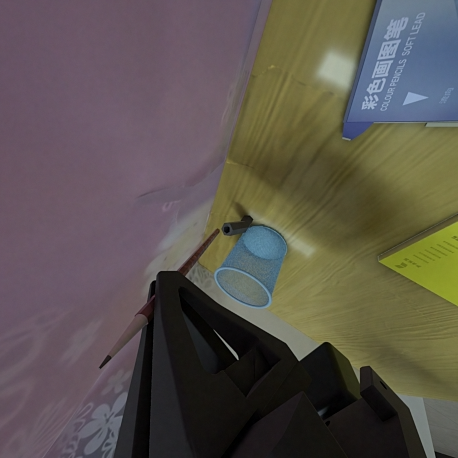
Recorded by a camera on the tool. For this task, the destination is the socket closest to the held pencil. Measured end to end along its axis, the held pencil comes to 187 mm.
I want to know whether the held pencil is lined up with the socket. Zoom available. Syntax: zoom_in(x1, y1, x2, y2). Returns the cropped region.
zoom_in(160, 190, 260, 290)
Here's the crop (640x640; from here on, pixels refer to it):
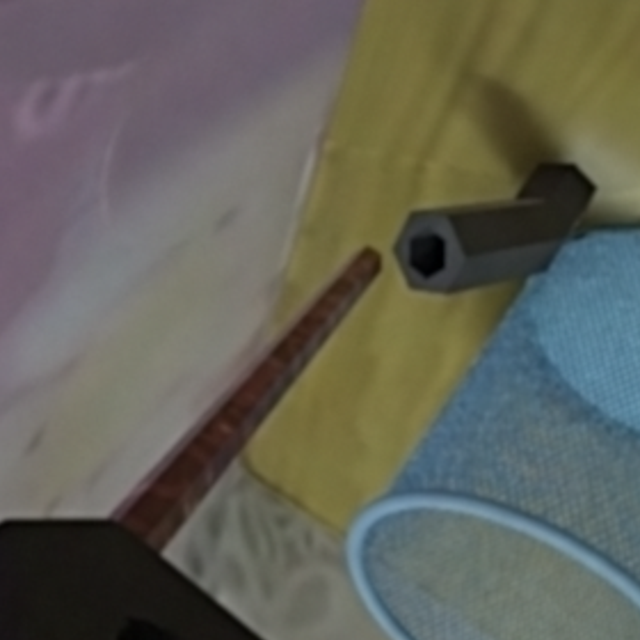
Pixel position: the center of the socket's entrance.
(427, 253)
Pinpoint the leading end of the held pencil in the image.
(367, 261)
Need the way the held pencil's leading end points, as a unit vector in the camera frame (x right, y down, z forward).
[0.15, -0.24, 0.96]
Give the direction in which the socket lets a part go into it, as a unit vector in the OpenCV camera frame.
[0.59, -0.10, 0.80]
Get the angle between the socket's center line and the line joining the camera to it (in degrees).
38°
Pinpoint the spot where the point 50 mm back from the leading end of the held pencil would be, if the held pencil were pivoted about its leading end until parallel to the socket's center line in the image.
(186, 292)
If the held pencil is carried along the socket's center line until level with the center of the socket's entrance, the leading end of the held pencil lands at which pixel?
(417, 252)
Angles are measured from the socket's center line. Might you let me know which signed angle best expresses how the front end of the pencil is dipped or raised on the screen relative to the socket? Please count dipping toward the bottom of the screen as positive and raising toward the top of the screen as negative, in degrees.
-12°
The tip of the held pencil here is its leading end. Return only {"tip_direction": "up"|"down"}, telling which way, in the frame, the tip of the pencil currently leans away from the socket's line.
{"tip_direction": "up"}
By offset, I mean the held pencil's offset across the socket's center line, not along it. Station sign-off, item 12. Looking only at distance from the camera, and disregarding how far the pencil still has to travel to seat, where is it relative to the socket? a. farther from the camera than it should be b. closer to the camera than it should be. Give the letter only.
a
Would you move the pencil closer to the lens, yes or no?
Yes
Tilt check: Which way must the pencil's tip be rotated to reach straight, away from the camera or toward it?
The tip must be rotated 26° toward the camera.
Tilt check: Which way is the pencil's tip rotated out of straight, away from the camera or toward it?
The tip is rotated 26° away from the camera.
